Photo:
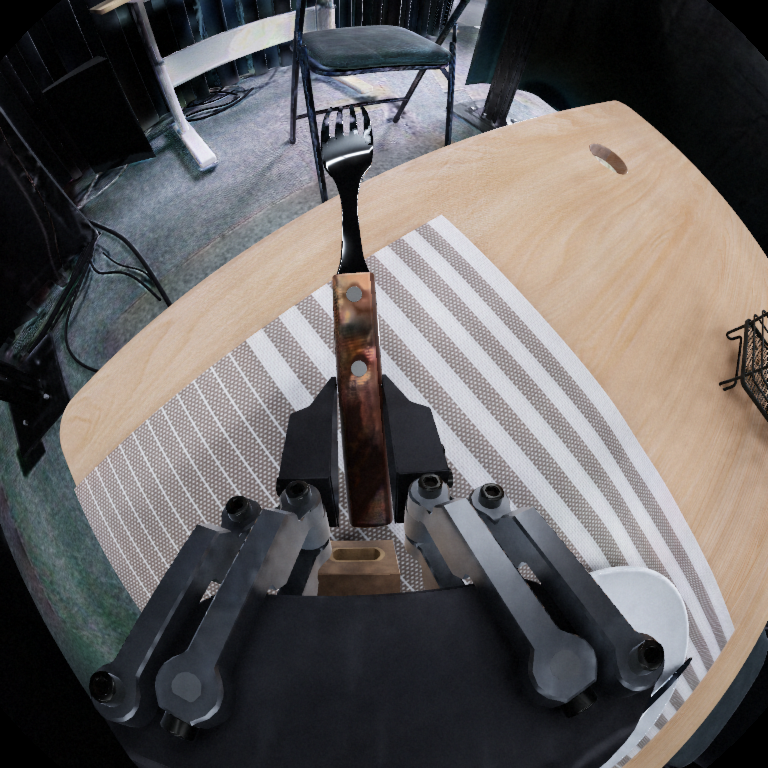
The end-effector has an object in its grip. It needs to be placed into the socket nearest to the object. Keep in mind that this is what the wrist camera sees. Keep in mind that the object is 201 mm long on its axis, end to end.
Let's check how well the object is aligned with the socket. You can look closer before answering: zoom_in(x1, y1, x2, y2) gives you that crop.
zoom_in(230, 390, 440, 600)
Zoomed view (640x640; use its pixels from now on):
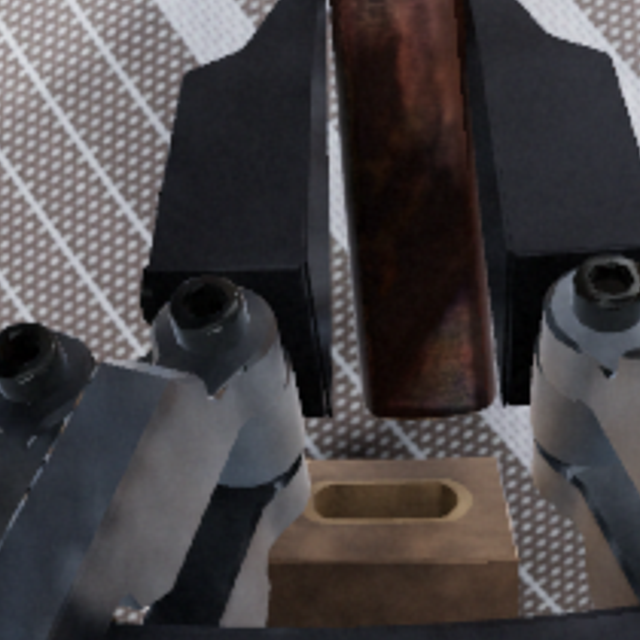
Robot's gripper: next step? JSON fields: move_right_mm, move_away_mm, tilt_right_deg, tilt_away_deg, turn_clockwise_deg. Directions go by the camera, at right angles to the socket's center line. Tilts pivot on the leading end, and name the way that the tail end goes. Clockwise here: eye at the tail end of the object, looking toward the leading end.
{"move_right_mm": -6.4, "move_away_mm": -8.4, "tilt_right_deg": 3, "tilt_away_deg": 5, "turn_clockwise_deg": 0}
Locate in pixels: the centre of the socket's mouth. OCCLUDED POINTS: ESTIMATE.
(385,500)
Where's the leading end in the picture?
(430,411)
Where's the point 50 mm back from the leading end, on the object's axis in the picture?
(402,44)
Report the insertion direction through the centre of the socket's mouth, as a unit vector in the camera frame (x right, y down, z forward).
[0.01, 1.00, -0.02]
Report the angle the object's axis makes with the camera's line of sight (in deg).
63°
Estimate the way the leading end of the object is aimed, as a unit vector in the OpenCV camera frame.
[0.06, 1.00, 0.07]
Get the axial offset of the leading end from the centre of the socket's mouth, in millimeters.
9.3 mm
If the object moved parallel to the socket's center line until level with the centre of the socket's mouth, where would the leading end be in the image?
(432,472)
